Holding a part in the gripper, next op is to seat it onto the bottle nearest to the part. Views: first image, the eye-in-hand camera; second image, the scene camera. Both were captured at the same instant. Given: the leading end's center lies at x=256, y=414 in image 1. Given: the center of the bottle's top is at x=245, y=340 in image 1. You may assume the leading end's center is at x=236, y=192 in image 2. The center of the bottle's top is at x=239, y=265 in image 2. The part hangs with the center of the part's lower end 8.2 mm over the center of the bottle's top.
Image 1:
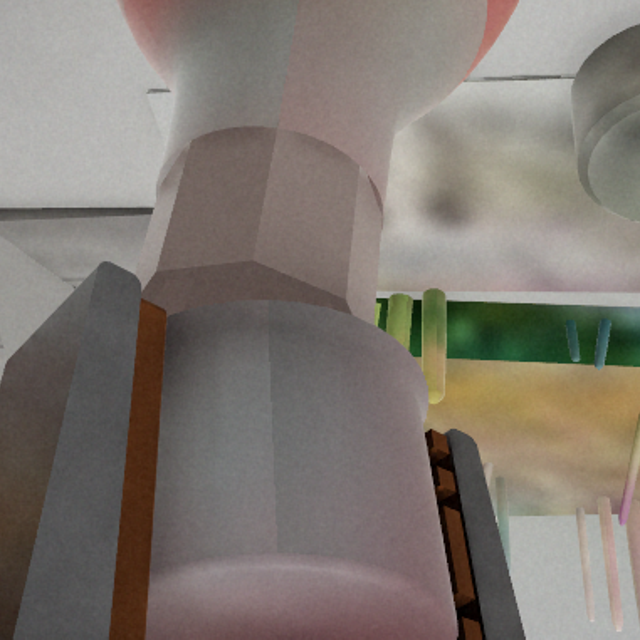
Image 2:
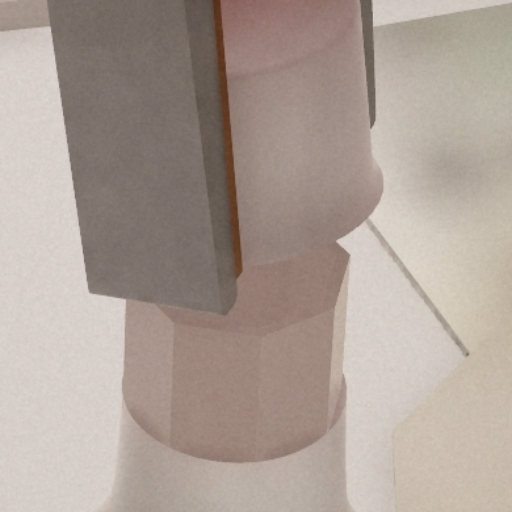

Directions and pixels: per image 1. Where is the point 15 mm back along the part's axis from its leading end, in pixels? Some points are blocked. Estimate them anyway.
x=261, y=568

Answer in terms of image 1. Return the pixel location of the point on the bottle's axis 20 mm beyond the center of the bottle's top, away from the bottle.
x=210, y=533

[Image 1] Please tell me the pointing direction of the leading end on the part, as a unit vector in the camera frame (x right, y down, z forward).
[-0.03, -0.70, 0.72]

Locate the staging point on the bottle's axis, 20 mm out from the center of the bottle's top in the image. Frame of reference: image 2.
x=246, y=116

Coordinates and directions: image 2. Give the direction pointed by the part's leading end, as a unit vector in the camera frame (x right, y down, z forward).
[0.09, 0.86, 0.51]

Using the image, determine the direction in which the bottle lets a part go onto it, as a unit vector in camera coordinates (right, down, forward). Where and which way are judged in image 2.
[-0.03, 0.78, 0.62]

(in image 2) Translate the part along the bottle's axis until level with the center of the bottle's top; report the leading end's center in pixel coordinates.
x=233, y=252

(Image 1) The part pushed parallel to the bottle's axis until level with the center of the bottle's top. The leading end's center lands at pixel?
x=268, y=342

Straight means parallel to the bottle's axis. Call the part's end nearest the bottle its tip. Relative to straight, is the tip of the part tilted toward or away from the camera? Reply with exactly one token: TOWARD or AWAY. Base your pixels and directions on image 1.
AWAY

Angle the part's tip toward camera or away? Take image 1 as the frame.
toward

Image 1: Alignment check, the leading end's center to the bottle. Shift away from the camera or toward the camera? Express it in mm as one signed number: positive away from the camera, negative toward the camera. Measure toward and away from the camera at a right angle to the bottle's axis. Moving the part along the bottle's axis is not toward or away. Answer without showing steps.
0

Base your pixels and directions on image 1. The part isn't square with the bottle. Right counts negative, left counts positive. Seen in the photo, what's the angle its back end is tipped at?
-9°

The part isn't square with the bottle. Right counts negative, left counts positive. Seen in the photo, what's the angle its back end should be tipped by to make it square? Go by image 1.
9°

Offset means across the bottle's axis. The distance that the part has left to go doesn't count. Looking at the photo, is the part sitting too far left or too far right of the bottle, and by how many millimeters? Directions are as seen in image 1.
Too far right, 2 mm

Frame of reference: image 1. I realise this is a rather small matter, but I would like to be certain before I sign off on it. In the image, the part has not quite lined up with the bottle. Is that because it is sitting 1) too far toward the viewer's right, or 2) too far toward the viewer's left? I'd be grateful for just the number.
1
